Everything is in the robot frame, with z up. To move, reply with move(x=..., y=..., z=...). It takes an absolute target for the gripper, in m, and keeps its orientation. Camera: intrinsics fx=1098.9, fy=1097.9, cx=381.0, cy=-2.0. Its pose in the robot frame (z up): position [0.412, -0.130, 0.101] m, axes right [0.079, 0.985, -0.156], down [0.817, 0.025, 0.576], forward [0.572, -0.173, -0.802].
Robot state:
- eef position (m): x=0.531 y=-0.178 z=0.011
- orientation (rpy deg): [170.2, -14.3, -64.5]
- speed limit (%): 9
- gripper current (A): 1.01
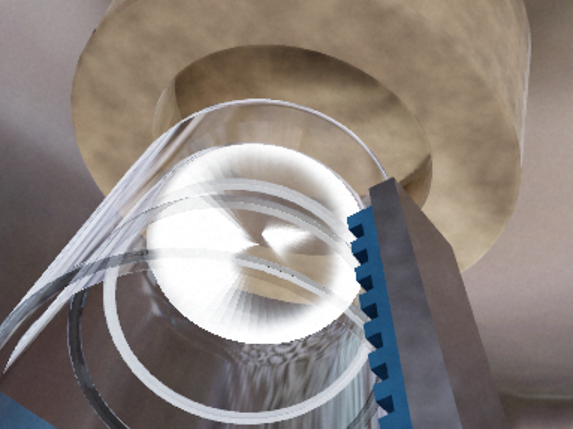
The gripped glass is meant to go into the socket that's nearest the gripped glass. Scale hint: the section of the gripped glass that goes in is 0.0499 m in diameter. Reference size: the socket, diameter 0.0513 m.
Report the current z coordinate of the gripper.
0.011 m
